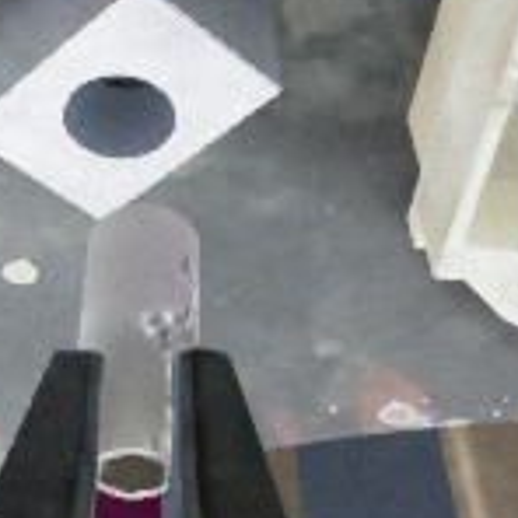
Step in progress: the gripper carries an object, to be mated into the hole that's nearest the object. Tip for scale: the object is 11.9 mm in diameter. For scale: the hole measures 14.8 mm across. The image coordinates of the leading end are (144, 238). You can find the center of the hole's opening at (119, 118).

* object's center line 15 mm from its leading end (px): (137, 367)
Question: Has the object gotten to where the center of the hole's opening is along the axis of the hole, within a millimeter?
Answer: no
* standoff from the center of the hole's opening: 20.0 mm
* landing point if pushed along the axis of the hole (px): (149, 107)
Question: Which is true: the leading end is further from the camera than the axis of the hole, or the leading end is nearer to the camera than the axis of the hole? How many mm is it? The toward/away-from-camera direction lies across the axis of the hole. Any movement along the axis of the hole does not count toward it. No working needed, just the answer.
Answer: 2.0 mm nearer
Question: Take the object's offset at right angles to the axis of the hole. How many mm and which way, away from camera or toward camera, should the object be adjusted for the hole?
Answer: 2.0 mm away from the camera.
